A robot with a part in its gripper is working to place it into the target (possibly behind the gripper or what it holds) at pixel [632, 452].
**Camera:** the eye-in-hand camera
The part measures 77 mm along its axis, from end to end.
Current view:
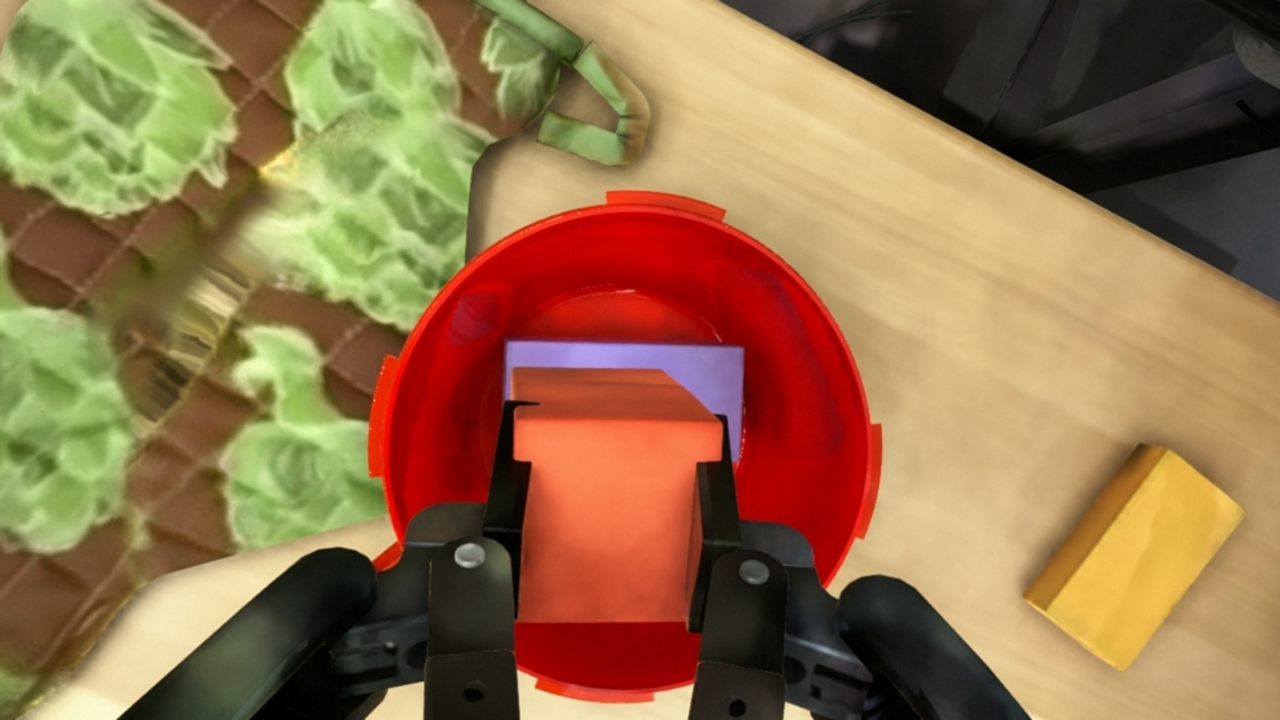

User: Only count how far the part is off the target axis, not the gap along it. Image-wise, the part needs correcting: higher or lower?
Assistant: Lower
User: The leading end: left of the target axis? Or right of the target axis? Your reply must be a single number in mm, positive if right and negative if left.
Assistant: -15
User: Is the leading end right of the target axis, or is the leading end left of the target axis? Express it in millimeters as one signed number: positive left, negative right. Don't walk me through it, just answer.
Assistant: 15
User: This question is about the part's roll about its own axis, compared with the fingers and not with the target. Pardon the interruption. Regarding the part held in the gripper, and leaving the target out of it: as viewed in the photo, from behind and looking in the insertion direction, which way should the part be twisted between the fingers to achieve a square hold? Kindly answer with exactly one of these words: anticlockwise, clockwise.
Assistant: clockwise
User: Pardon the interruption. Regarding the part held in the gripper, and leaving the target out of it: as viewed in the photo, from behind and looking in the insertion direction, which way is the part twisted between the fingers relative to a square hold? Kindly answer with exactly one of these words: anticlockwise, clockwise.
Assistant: anticlockwise
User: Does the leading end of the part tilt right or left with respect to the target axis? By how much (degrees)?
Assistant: 1 deg left
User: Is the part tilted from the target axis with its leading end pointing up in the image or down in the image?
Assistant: Up
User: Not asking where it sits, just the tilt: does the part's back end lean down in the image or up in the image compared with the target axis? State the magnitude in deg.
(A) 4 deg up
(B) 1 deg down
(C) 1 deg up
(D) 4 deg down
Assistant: D
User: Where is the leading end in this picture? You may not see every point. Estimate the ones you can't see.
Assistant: [585, 441]
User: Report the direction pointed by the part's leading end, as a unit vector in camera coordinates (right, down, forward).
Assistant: [-0.11, -0.11, 0.99]
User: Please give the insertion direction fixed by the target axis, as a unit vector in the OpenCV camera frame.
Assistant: [-0.10, -0.04, 0.99]
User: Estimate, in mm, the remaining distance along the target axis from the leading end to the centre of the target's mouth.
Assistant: Hard to tell from nearly end-on: about 31 to 63 mm. A side view would help.
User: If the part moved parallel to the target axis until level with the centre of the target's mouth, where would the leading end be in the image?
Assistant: [579, 426]
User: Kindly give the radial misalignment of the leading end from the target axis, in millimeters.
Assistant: 17
